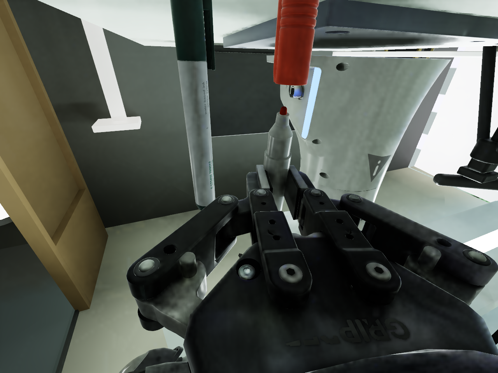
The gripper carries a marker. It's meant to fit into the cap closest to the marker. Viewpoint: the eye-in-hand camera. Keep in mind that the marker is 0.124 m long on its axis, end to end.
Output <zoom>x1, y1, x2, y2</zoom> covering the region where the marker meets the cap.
<zoom>240, 70, 340, 170</zoom>
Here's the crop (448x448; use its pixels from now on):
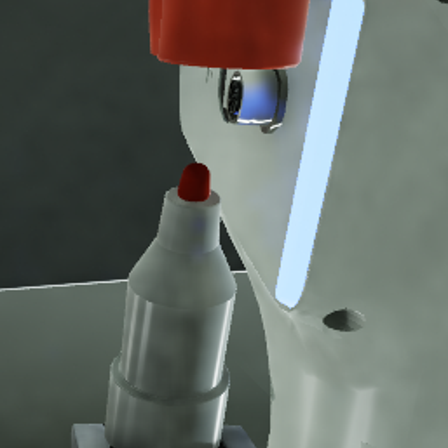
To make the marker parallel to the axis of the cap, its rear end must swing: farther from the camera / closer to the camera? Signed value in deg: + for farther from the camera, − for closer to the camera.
-11
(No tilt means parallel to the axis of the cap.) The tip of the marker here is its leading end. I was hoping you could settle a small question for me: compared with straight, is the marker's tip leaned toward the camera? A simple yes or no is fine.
Yes
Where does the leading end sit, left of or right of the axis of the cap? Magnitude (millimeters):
Left, 2 mm
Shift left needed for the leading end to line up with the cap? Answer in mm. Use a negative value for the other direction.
-2
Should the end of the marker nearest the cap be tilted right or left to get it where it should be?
left
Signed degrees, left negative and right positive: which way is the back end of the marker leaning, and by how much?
-3°
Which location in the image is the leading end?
(197, 164)
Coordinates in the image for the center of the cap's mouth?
(227, 60)
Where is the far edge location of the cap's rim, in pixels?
(227, 54)
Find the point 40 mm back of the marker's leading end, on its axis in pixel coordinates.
(162, 427)
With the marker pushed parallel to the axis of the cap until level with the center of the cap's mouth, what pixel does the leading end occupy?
(206, 61)
